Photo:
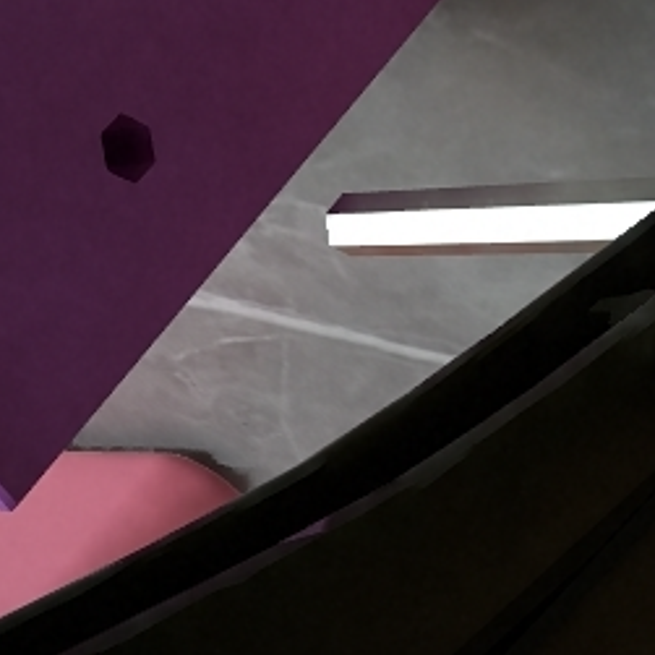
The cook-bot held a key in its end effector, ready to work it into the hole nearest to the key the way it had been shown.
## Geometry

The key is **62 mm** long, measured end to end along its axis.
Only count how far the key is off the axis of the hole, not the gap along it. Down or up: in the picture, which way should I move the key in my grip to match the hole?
up

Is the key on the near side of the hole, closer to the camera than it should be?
Yes
